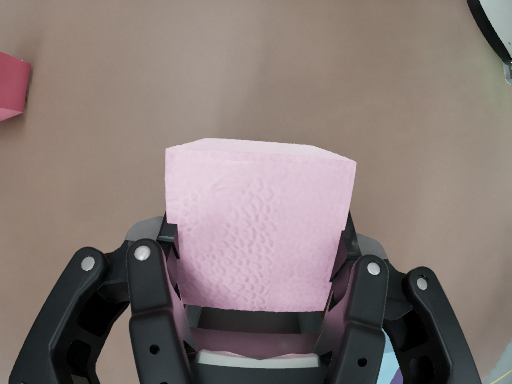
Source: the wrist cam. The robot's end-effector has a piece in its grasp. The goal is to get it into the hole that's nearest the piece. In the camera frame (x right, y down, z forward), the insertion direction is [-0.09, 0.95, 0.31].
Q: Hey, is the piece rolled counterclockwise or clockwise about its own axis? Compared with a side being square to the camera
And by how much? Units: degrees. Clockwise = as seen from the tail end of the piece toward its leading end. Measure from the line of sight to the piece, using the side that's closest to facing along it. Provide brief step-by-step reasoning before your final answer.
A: Across its leading end, its midline runs from (191, 264) to (310, 271)
Square to the camera, that would run from (191, 263) to (310, 272)
So it's rolled about 1° counterclockwise
Answer: 1° counterclockwise
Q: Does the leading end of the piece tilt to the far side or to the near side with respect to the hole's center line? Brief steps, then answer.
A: Leading end at (250, 269)
50 mm back along its center line: (257, 169)
If it were straight, that would be at (260, 170)
The difference has a component of 1.1 px to the far side
At about 0.52 px/mm, that's 1.1 / 0.52 = 2.1 mm
Its tail end leans asin(2.1 / 50) = 2° that way, so its leading end points to the near side
Answer: Near side
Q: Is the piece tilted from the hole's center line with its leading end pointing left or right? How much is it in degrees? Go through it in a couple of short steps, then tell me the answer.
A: Leading end at (250, 269)
50 mm back along its center line: (257, 169)
If it were straight, that would be at (260, 170)
The difference has a component of 2.7 px left
At about 2.36 px/mm, that's 2.7 / 2.36 = 1.1 mm
Its tail end leans asin(1.1 / 50) = 1° that way, so its leading end points right
Answer: 1° right
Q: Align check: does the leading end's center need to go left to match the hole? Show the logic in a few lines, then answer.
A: Leading end at (250, 269), hole at (254, 285)
Gap along the axis ≈ 9.3 mm
Pushed straight in, it lands at (249, 283)
Its miss has a component of 5.1 px left
Scale that way ≈ 1.94 px/mm
Offset = 5.1 / 1.94 = 2.6 mm
Answer: No
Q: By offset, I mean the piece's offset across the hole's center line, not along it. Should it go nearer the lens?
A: Yes
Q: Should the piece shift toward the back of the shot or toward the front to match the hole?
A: Toward the front
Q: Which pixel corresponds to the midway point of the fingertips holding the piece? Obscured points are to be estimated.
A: (257, 185)
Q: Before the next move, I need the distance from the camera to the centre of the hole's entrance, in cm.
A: 12.8 cm
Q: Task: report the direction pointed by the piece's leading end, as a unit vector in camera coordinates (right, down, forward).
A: [-0.07, 0.96, 0.26]
